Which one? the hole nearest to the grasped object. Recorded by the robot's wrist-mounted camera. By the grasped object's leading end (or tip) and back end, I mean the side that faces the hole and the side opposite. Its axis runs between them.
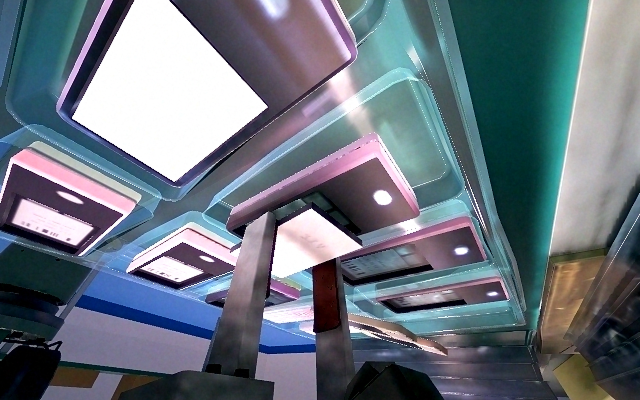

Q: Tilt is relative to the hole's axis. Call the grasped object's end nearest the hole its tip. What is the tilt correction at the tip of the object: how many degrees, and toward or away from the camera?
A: 2° toward the camera
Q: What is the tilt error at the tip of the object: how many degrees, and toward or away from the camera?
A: 2° away from the camera
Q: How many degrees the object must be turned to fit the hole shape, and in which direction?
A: 5° clockwise
